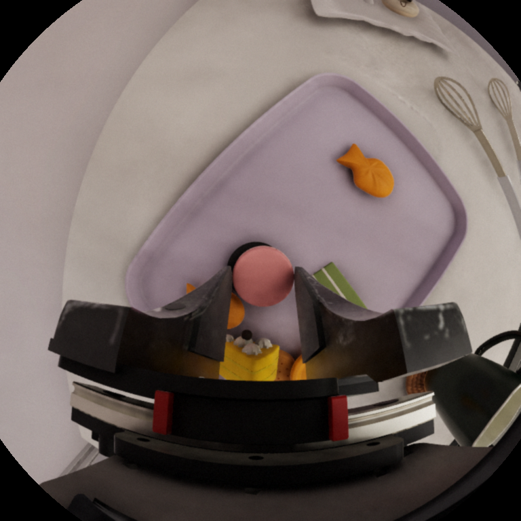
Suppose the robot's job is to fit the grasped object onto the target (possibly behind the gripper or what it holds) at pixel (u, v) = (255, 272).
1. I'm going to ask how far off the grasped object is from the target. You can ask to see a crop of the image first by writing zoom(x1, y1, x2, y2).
zoom(180, 210, 320, 350)
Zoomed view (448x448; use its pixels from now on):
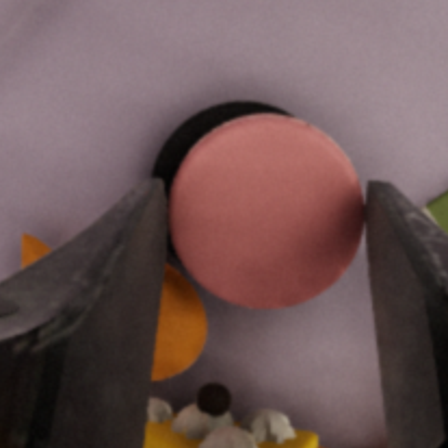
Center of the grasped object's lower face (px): [266, 206]
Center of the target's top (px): [242, 198]
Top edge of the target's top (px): [241, 101]
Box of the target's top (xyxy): [149, 102, 336, 290]
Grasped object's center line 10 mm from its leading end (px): [265, 218]
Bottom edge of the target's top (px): [242, 291]
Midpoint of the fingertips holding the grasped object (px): [265, 173]
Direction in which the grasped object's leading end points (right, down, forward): [0.03, -0.20, 0.98]
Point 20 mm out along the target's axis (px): [236, 211]
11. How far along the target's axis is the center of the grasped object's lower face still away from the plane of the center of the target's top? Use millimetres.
Can't tell exactly from nearly end-on: probably 0 to 15 mm. A side view would help.
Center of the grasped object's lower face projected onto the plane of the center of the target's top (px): [267, 203]
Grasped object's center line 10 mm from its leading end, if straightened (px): [265, 213]
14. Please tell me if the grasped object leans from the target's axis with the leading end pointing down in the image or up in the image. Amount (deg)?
Up, 6°
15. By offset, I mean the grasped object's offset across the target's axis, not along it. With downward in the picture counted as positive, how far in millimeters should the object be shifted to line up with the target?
-1 mm
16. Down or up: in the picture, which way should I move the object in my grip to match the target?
up
